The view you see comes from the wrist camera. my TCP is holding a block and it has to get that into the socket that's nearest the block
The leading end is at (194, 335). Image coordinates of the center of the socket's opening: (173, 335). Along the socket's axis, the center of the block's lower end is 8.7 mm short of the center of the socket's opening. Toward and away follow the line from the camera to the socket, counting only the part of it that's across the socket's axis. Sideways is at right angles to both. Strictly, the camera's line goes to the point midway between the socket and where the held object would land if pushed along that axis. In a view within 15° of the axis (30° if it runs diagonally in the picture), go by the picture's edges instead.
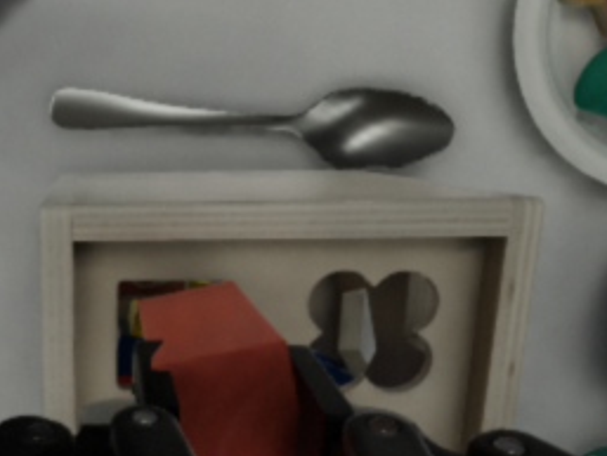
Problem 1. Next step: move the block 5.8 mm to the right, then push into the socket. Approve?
Not yet. That move goes the wrong way. Turn the block 13° clockwise, as seen from its tail end. Shift the block 5.8 mm to the left. Then slide it straight in.
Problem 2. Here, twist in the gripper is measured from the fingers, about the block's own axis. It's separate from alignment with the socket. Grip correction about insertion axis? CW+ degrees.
+15°
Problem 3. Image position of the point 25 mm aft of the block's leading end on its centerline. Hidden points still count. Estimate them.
(206, 363)
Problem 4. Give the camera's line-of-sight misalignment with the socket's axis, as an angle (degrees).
18
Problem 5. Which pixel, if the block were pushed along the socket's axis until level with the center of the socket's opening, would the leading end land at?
(190, 327)
